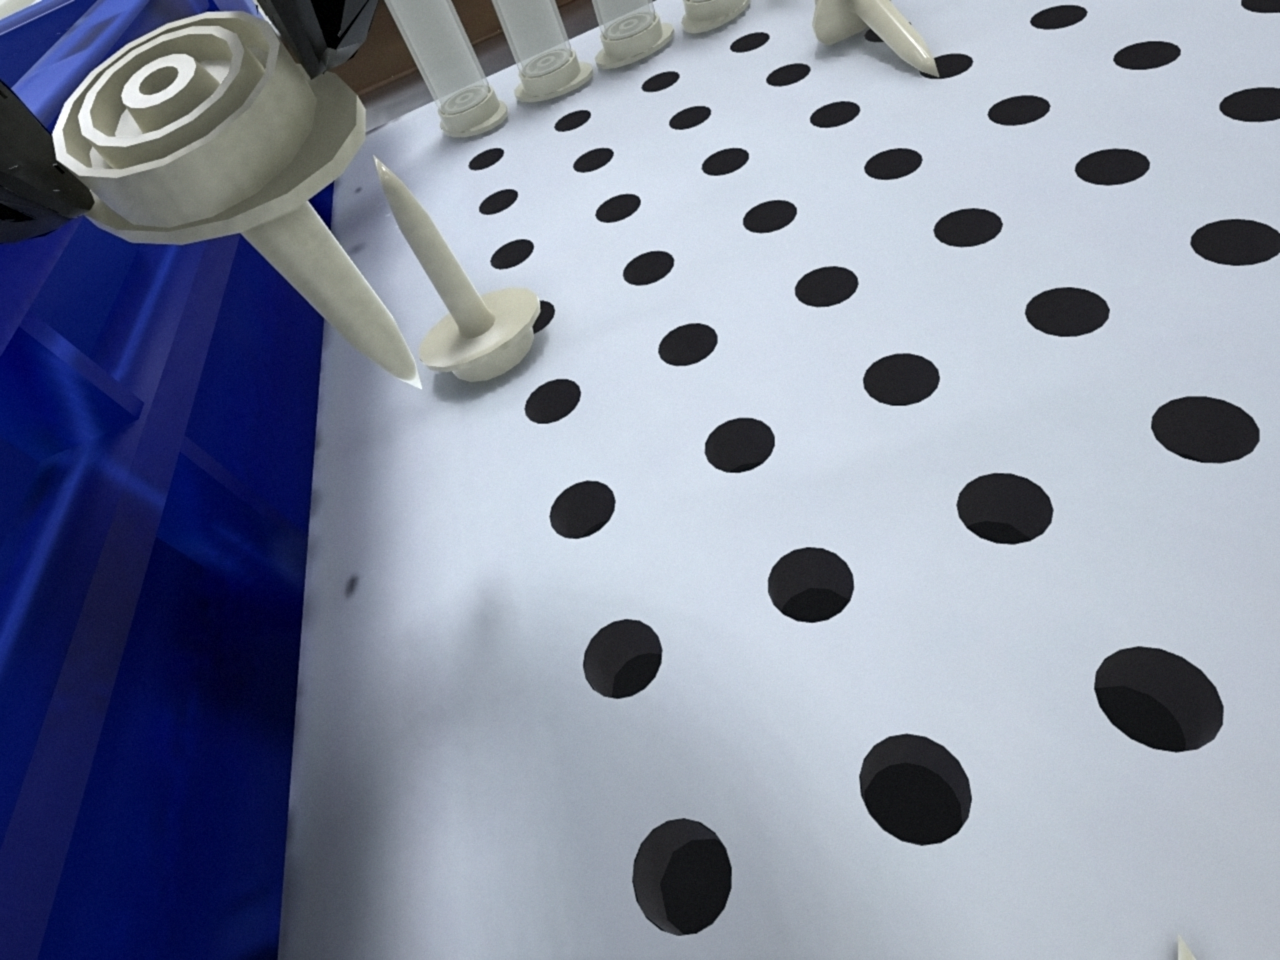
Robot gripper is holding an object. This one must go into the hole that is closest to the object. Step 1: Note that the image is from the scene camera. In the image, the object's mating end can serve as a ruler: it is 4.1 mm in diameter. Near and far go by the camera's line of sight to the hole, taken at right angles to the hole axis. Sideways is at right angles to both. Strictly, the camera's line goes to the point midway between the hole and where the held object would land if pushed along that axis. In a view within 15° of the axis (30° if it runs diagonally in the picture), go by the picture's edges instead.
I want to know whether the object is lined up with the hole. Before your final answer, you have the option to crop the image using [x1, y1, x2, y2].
[200, 40, 800, 640]
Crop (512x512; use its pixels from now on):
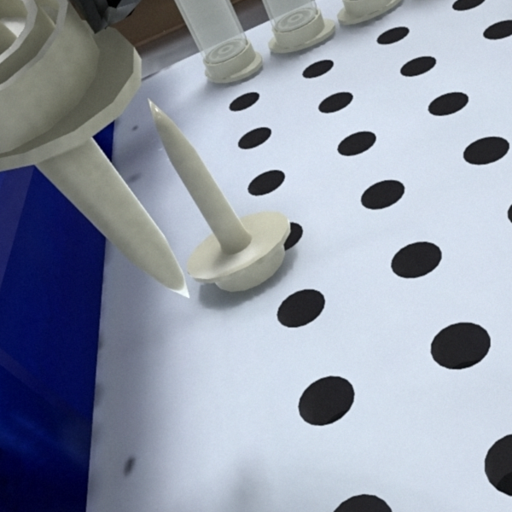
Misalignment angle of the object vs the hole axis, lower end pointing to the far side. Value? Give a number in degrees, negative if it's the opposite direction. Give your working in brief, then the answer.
If it were straight, the object would be seen about 56° from end-on
It's seen about 43° from end-on
Its rear end leans 56 - 43 = 13° to the near side, so its lower end points to the far side
Answer: 13
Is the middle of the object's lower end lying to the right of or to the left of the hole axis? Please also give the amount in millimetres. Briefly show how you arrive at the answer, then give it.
Lower end at (189, 298), hole at (326, 400)
Gap along the axis ≈ 28.2 mm
Pushed straight in, it lands at (274, 409)
Its miss has a component of 47.5 px left
Scale that way ≈ 5.86 px/mm
Offset = 47.5 / 5.86 = 8.1 mm
Answer: 8.1 mm left
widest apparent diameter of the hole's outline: 60 px
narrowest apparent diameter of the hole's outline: 45 px
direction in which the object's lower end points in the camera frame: [0.18, 0.43, 0.89]
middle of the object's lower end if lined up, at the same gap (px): (253, 283)
